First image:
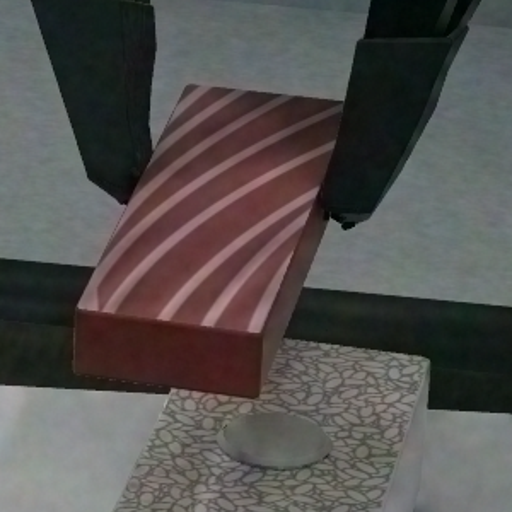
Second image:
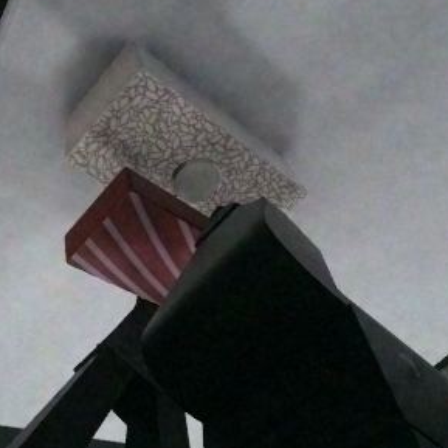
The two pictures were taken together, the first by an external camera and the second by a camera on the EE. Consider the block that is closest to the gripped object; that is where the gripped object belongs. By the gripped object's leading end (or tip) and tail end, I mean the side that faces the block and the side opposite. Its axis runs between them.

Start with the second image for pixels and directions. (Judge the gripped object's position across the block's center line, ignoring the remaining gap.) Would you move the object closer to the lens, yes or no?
Yes

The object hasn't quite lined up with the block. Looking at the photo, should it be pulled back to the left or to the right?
It should be pulled back to the right.

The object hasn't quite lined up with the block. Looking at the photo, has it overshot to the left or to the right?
It has overshot to the left.

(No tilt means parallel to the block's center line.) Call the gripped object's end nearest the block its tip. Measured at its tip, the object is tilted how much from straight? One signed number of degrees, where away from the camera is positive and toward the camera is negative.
-2°
